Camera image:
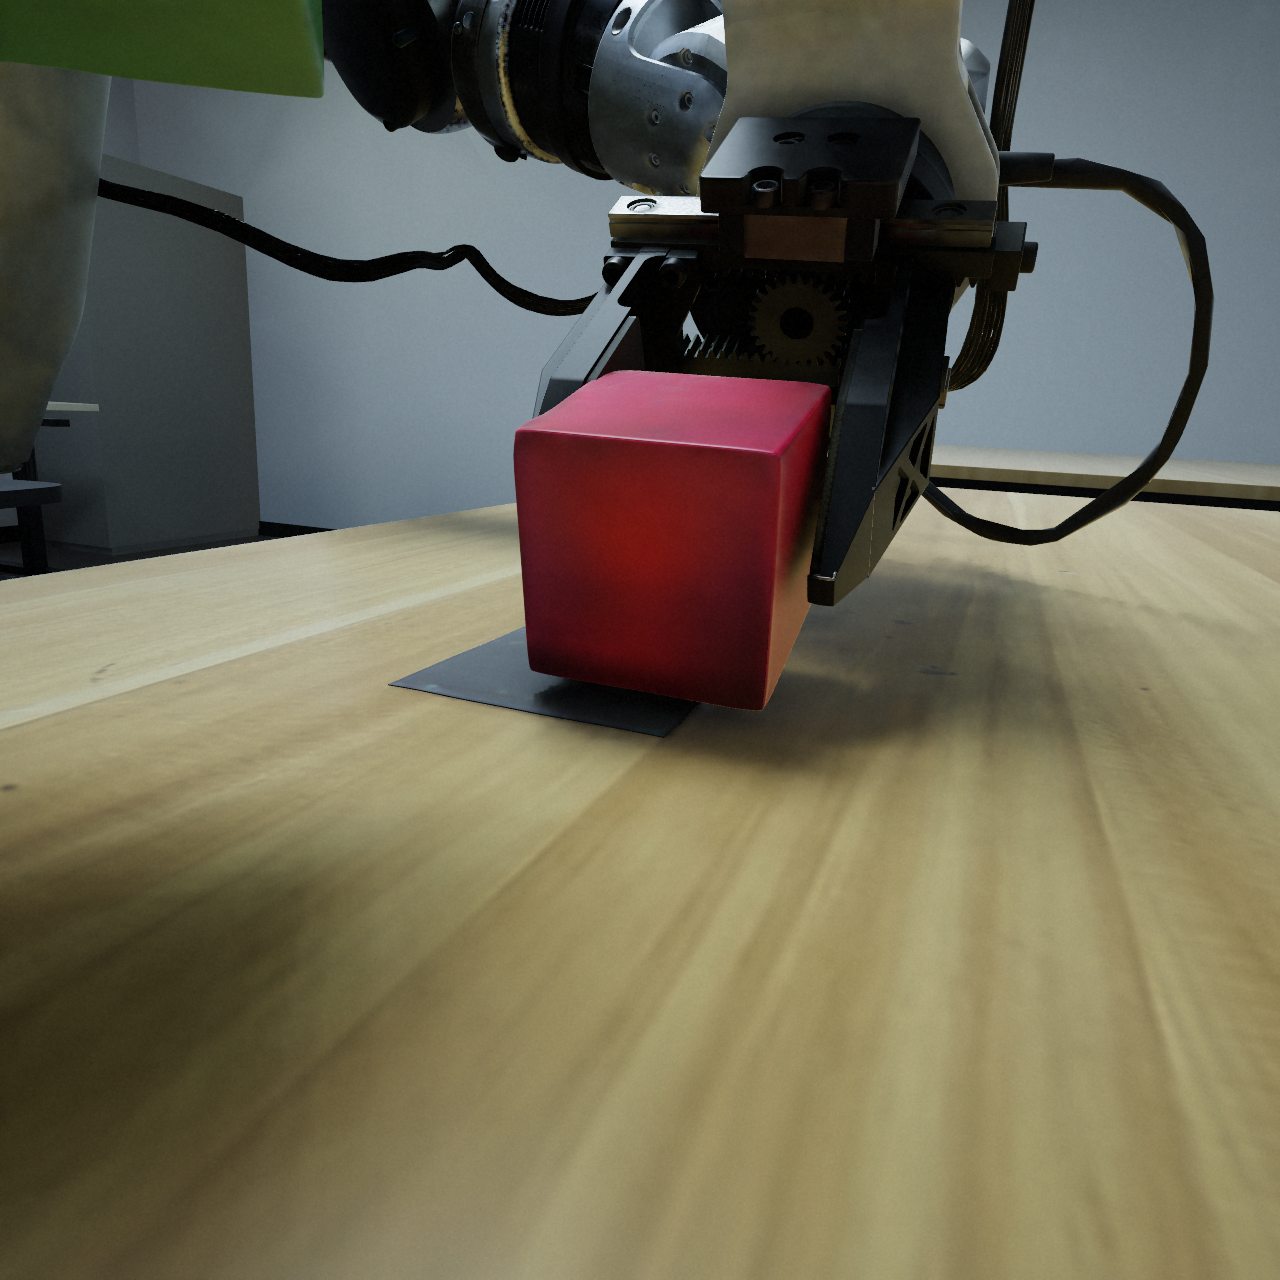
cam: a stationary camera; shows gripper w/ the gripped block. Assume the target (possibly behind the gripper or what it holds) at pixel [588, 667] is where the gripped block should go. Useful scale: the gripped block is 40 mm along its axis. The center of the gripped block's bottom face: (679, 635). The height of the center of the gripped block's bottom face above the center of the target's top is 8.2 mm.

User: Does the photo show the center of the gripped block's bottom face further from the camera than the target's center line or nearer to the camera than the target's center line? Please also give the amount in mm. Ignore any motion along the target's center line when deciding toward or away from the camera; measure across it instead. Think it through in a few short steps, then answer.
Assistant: Leading end at (679, 635), target at (588, 667)
Gap along the axis ≈ 8.2 mm
Pushed straight on, it lands at (676, 680)
Its miss has a component of 9.0 px nearer to the camera
Scale that way ≈ 1.59 px/mm
Offset = 9.0 / 1.59 = 5.7 mm
So: nearer, 5.7 mm
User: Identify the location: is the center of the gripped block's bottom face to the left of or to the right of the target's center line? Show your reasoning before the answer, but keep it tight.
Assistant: Leading end at (679, 635), target at (588, 667)
Gap along the axis ≈ 8.2 mm
Pushed straight on, it lands at (676, 680)
Its miss has a component of 88.7 px to the right
Scale that way ≈ 5.61 px/mm
Offset = 88.7 / 5.61 = 15.8 mm
So: right
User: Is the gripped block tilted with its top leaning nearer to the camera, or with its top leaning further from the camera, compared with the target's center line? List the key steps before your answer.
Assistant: If it were straight, the gripped block would be seen about 76° from end-on
It's seen about 61° from end-on
Its top leans 76 - 61 = 15° nearer to the camera, so its leading end points further from the camera
So: nearer
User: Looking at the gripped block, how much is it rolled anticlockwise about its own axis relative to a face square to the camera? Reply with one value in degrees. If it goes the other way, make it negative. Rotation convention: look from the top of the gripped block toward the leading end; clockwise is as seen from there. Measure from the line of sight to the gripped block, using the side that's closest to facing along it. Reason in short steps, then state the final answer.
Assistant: Across its leading end, its midline runs from (575, 618) to (792, 653)
Square to the camera, that would run from (566, 634) to (793, 635)
So it's rolled about 18° clockwise
So: -18
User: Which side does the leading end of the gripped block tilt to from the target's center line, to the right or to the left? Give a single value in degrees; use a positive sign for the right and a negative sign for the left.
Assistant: 4
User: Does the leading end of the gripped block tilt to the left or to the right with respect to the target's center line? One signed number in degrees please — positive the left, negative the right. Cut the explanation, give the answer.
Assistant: -4
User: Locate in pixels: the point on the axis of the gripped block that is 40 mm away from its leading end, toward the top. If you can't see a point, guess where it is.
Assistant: (680, 403)
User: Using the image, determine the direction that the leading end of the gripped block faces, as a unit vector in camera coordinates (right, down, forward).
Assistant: [0.02, 0.87, 0.49]
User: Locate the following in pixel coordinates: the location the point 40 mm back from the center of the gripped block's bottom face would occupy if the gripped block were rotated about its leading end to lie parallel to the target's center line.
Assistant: (694, 395)
